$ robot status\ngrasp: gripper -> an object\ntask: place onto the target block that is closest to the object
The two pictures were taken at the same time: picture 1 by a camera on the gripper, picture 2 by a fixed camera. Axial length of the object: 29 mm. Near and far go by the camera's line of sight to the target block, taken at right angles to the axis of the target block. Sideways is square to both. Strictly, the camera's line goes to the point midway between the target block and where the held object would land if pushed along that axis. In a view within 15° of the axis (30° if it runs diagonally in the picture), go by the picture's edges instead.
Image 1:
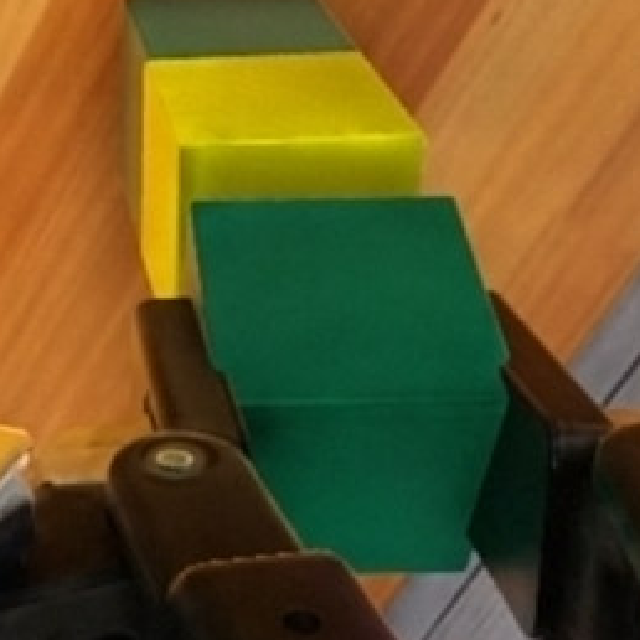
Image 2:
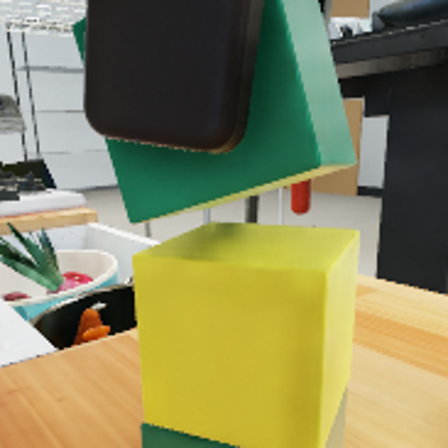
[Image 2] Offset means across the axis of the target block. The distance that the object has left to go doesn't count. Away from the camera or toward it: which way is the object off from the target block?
away
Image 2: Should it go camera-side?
Yes.
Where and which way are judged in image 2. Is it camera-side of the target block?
No.
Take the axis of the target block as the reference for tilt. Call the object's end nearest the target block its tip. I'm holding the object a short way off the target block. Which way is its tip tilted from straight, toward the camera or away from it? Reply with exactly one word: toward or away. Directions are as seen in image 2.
toward
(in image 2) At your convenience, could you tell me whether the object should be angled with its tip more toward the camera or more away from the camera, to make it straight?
Away
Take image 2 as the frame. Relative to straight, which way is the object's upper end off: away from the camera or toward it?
Its upper end is off away from the camera.
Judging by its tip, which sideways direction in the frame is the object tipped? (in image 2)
Right
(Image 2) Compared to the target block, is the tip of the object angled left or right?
Right.
